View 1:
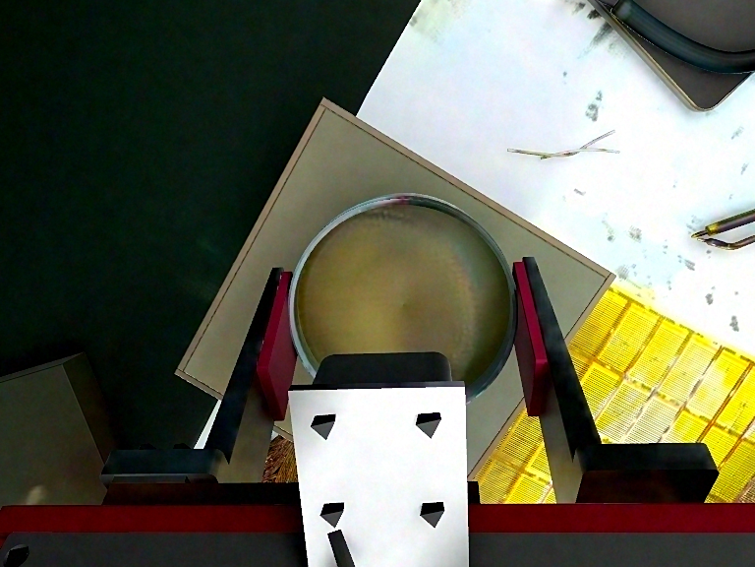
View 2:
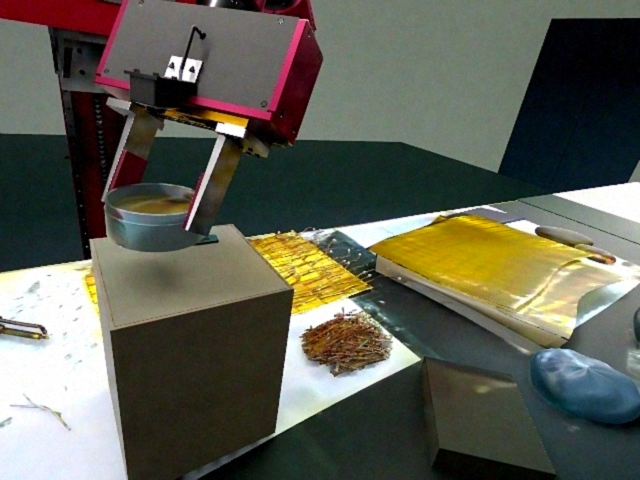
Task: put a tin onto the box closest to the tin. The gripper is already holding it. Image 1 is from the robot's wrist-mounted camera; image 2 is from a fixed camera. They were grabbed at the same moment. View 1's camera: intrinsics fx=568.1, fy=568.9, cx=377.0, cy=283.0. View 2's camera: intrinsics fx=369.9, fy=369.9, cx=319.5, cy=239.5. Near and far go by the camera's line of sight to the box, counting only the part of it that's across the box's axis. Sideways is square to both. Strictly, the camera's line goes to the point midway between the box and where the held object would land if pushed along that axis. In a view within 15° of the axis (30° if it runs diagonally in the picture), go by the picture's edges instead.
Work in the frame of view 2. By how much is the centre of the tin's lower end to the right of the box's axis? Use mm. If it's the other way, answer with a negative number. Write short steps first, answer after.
Leading end at (158, 232), box at (187, 262)
Gap along the axis ≈ 32.8 mm
Pushed straight on, it lands at (160, 269)
Its miss has a component of 27.9 px to the left
Scale that way ≈ 1.29 px/mm
Offset = 27.9 / 1.29 = 21.6 mm
Final answer: -21.6
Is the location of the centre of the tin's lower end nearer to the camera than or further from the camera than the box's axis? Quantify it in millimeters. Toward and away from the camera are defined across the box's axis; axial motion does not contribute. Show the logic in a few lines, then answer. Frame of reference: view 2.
View 2: leading end at (158, 232), box at (187, 262)
View 1: leading end at (404, 293), box at (384, 327)
Let g be the gap along the axis, d the offset away from view 2's camera, and s the offset to the right in view 2
s ≈ -21.6 mm
In view 2 it looks 24.0 mm out along the axis: 0.87 g + 0.49 d + 0.02 s = 24.0
In view 1 it looks 4.0 mm across the axis (right is positive): 0.86 d - 0.52 s = 4.0
Solving: g = 32.8 mm, d = -8.4 mm
Final answer: nearer, 8.4 mm
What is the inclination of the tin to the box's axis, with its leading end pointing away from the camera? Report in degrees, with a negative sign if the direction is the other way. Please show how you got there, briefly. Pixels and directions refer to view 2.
Leading end at (158, 232)
20 mm back along its center line: (157, 208)
If it were straight, that would be at (157, 208)
The difference has a component of 0.1 px further from the camera
At about 0.49 px/mm, that's 0.1 / 0.49 = 0.2 mm
Its tail end leans asin(0.2 / 20) = 1° that way, so its leading end points nearer to the camera
Final answer: -1
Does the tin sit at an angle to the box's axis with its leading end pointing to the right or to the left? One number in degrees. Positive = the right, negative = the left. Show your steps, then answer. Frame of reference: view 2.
Leading end at (158, 232)
20 mm back along its center line: (157, 208)
If it were straight, that would be at (157, 208)
The difference has a component of 0.5 px to the right
At about 1.44 px/mm, that's 0.5 / 1.44 = 0.3 mm
Its tail end leans asin(0.3 / 20) = 1° that way, so its leading end points to the left
Final answer: -1
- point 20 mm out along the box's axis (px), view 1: (381, 341)
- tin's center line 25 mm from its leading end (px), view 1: (401, 312)
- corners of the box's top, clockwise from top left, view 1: (322, 95), (619, 275), (439, 529), (172, 373)
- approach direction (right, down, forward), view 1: [0.08, -0.19, 0.98]
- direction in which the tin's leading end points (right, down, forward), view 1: [0.08, -0.21, 0.97]
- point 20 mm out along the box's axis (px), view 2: (187, 241)
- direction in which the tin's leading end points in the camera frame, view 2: [-0.15, 0.90, 0.40]
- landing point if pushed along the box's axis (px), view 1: (406, 276)
